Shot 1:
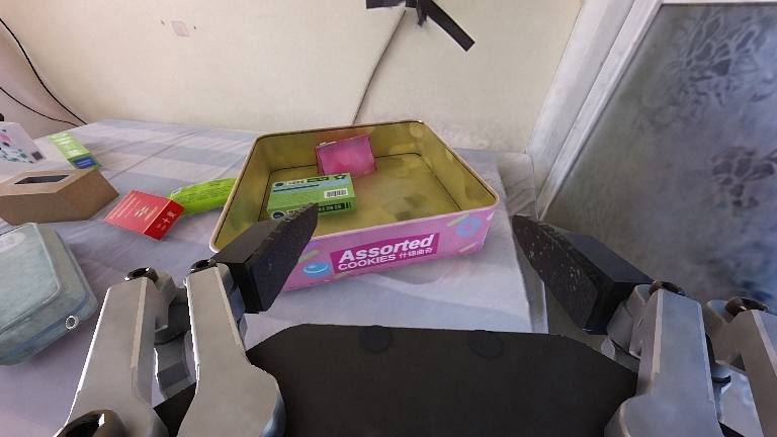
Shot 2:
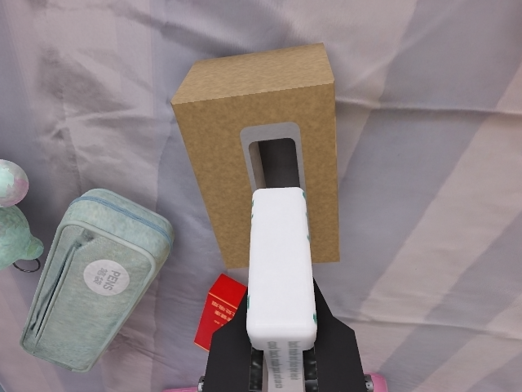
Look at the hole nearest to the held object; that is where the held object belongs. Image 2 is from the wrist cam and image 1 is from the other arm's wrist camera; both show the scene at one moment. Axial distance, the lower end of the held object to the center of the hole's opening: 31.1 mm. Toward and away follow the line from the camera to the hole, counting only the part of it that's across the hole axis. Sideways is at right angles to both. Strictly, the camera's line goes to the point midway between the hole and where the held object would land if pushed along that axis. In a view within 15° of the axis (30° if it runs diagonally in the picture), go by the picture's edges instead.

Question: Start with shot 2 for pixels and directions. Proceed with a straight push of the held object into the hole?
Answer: No. Swing the held object's tail end 8.8° toward the camera, pivoting on its leading end. Roll it 4.7° counterclockwise, as seen from its tail end. Move the held object 1.1 mm left and 4.2 mm away from the camera. Then slide it straight in.
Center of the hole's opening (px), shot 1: (42, 179)
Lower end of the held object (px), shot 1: (18, 159)
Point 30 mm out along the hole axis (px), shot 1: (21, 160)
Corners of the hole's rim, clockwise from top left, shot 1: (12, 184), (27, 177), (70, 174), (57, 182)
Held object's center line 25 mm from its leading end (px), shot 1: (3, 141)
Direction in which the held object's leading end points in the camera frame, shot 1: [-0.14, 0.76, 0.63]
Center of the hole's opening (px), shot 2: (279, 194)
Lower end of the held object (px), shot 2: (281, 234)
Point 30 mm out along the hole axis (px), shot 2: (278, 239)
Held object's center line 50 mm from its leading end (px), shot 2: (284, 368)
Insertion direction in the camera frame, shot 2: [0.05, -0.62, 0.78]
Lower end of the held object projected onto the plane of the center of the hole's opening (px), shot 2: (281, 187)
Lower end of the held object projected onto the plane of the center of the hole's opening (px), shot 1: (40, 179)
